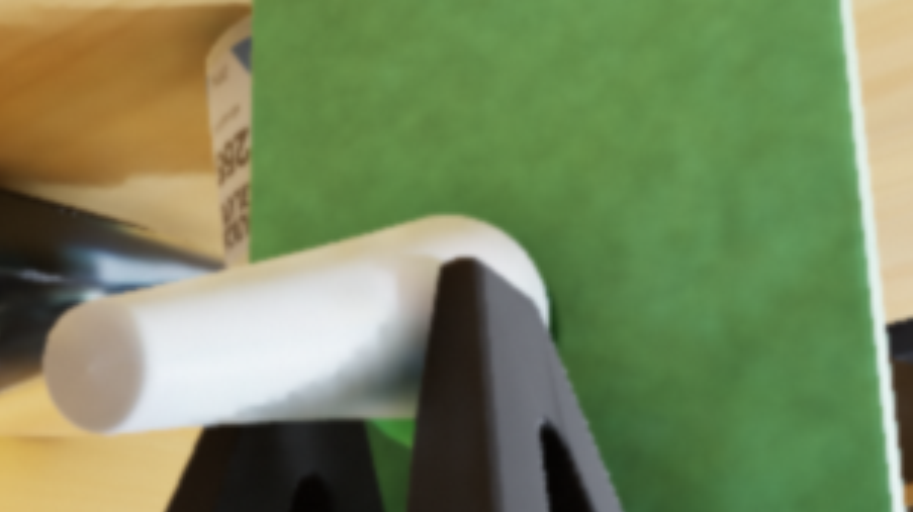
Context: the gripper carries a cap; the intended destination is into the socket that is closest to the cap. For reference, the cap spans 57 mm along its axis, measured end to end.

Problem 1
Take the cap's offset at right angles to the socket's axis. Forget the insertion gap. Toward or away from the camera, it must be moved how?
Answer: Away from the camera

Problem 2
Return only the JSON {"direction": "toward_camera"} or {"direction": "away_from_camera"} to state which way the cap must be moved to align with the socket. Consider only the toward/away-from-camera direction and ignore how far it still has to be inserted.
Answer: {"direction": "away_from_camera"}

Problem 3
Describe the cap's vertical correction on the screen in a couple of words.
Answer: Move it down

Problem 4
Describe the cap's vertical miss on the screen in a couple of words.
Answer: Too far up

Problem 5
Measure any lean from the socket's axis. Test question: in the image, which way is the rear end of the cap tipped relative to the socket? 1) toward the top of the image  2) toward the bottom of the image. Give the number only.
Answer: 2

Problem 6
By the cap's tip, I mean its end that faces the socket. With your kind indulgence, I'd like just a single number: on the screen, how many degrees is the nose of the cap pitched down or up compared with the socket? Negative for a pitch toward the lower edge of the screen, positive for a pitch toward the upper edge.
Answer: +11°

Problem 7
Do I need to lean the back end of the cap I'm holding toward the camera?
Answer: No.
